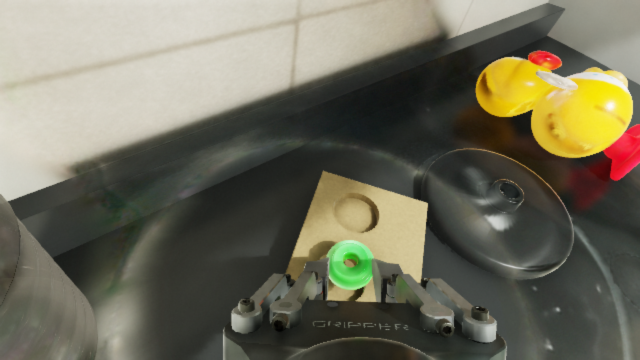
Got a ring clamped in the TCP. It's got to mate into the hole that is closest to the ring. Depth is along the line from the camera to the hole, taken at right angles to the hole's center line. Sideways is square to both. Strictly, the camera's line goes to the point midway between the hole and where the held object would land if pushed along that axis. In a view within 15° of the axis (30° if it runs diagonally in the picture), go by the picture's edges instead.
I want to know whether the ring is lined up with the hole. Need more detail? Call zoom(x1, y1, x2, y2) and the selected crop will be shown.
zoom(290, 240, 400, 350)
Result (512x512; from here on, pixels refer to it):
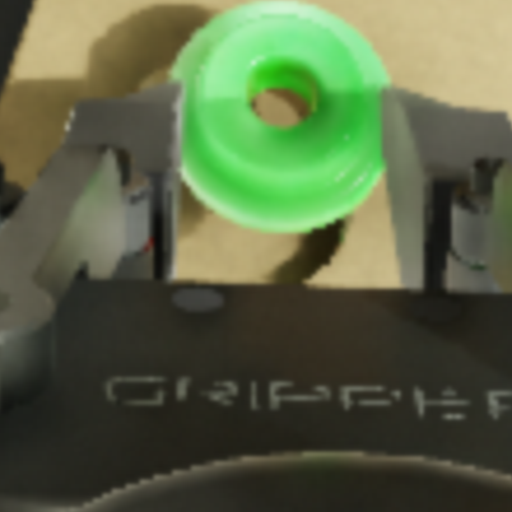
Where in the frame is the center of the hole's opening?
(231, 170)
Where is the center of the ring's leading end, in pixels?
(278, 120)
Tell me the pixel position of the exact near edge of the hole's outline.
(178, 282)
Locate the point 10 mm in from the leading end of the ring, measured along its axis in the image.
(281, 97)
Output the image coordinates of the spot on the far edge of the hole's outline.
(279, 69)
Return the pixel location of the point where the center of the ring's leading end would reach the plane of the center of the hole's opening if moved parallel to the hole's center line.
(260, 157)
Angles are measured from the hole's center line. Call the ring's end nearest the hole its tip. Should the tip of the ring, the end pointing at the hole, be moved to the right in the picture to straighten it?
No
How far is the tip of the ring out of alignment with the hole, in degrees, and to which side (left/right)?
6.2 degrees, right
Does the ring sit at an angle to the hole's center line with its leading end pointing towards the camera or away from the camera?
away
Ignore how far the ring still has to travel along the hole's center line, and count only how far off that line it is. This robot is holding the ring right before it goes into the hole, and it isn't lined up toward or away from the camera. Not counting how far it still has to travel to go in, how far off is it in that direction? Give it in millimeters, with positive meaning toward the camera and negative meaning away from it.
-4.1 mm
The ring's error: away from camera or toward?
Away from the camera.
